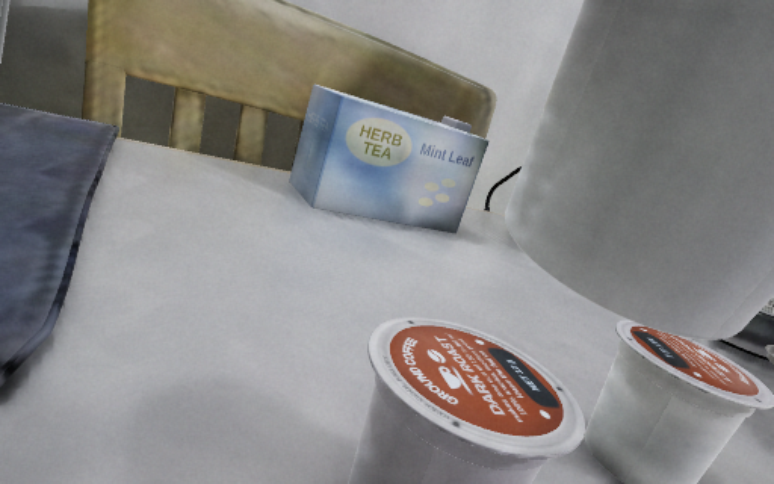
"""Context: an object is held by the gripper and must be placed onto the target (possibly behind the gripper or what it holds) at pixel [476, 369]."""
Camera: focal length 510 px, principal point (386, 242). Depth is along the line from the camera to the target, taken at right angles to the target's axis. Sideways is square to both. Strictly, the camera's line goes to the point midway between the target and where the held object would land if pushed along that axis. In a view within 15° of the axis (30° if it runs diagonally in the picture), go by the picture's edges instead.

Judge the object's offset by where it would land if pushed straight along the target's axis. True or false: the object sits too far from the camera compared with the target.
False

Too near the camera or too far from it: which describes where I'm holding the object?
Too near the camera.

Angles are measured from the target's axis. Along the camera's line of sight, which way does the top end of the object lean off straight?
Toward the camera

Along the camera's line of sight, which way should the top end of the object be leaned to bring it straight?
Away from the camera

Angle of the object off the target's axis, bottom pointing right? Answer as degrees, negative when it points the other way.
-4

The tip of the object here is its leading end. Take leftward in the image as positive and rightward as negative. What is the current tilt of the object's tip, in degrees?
4°

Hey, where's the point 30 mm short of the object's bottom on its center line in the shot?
(728, 72)

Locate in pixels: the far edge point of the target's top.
(496, 338)

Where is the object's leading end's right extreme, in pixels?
(738, 320)

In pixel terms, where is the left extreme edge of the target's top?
(392, 327)

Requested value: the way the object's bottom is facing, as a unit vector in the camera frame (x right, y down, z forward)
[-0.29, 0.84, 0.46]

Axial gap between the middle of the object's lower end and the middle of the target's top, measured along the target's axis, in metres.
0.0380 m

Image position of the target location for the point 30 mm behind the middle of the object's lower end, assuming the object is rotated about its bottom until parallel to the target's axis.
(705, 69)

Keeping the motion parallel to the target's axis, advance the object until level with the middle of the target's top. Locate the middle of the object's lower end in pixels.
(522, 455)

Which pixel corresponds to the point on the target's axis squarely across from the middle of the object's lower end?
(541, 214)
